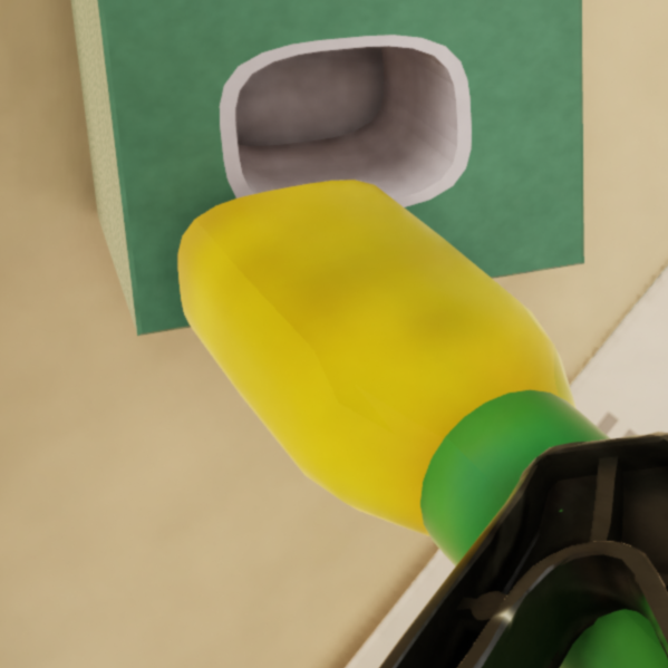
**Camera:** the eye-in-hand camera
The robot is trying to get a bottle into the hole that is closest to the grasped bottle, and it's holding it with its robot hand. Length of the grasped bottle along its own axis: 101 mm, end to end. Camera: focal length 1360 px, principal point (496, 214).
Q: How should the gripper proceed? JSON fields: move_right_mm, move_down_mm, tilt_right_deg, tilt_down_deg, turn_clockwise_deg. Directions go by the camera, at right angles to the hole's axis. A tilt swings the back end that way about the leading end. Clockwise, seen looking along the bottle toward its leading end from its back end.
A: {"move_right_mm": 13.7, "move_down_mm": -11.0, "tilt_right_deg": -9, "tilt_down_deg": -6, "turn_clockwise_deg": 0}
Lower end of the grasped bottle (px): (285, 254)
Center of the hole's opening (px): (350, 128)
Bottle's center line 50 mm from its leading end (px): (476, 449)
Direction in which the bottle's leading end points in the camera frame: [-0.50, -0.36, 0.79]
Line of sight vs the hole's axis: 20 degrees
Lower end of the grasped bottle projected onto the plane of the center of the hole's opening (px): (256, 213)
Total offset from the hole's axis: 17.5 mm
